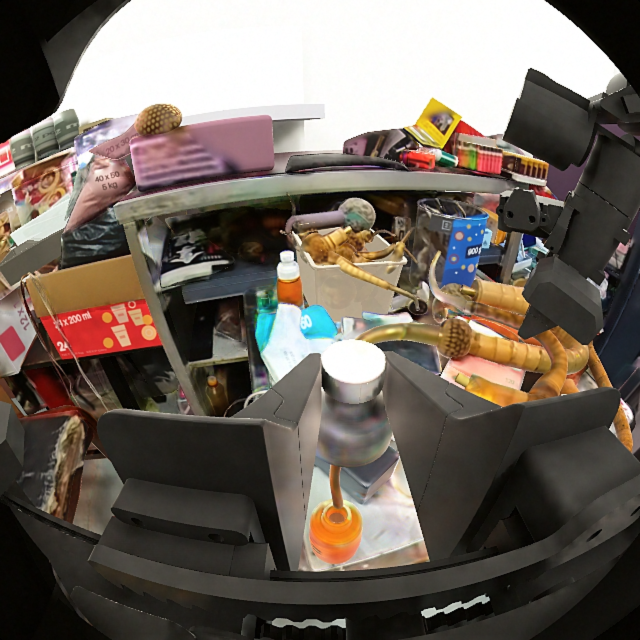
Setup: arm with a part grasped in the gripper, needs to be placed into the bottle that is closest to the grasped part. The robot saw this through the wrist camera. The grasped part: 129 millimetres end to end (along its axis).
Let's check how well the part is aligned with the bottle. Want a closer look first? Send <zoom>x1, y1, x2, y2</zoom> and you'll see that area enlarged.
<zoom>280, 460, 380, 560</zoom>
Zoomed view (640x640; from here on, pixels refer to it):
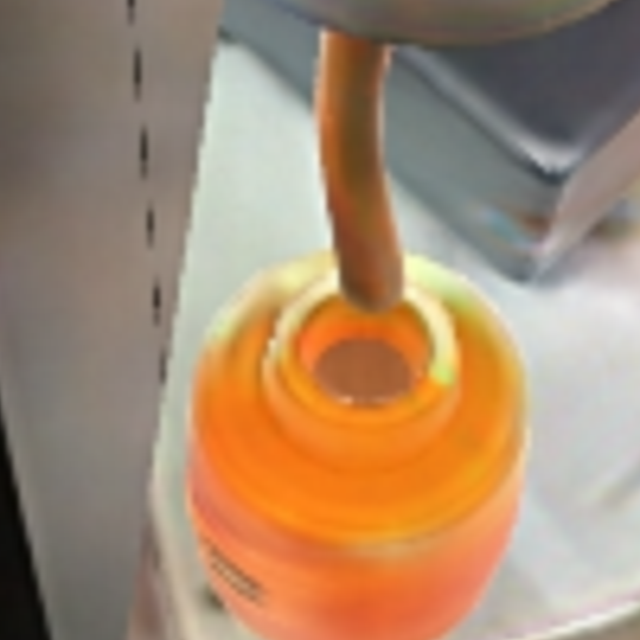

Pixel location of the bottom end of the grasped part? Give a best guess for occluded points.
(372, 287)

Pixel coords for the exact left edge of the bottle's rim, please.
(300, 339)

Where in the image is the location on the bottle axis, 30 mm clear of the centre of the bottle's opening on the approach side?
(373, 253)

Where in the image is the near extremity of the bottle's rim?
(360, 402)

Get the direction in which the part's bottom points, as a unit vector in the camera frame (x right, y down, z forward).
[0.01, 0.83, 0.56]

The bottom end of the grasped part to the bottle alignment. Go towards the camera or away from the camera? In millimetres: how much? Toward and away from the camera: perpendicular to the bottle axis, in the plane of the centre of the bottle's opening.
away, 2 mm

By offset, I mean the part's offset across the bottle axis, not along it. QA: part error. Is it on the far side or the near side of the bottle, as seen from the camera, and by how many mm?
Near side, 2 mm

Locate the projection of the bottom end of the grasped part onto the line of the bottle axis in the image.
(372, 267)

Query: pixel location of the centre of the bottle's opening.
(365, 344)

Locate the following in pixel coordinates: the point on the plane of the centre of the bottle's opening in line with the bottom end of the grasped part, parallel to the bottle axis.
(365, 361)

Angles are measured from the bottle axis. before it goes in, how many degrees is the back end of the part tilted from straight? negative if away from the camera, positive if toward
-2°

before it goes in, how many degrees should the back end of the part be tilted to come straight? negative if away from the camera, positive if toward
+2°

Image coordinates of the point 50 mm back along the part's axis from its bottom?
(392, 66)

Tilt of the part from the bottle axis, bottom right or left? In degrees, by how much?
0°
